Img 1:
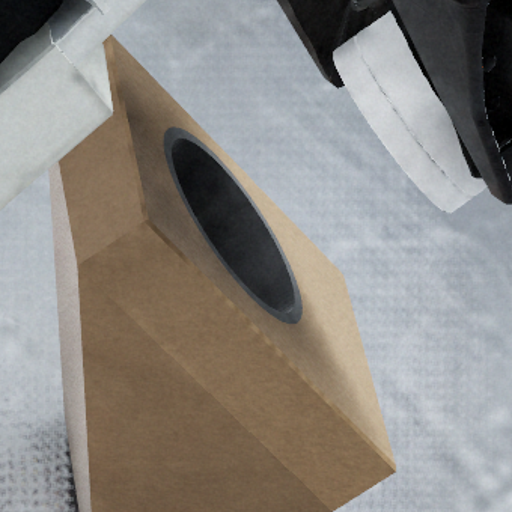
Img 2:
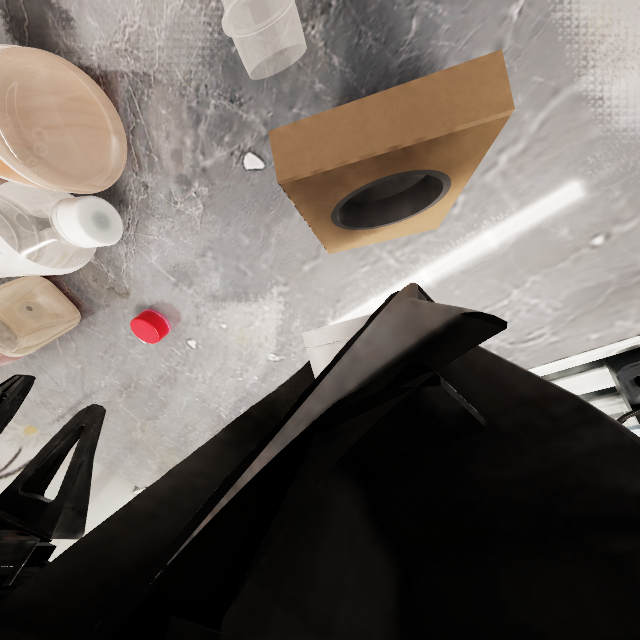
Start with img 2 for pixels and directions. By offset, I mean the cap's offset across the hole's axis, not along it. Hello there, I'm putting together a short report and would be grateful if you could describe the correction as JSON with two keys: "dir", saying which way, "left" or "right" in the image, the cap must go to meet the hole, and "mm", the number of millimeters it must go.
{"dir": "right", "mm": 17.1}
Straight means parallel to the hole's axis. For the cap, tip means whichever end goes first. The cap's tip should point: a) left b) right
b
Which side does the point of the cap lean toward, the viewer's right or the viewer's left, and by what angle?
The viewer's left, 5°
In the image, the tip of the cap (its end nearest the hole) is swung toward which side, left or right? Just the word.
left
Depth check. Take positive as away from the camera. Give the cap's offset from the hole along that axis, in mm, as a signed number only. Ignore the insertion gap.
-10.8
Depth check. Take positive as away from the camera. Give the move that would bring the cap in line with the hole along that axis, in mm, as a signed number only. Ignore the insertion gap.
+10.8
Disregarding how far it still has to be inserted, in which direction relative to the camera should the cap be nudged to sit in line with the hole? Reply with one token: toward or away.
away
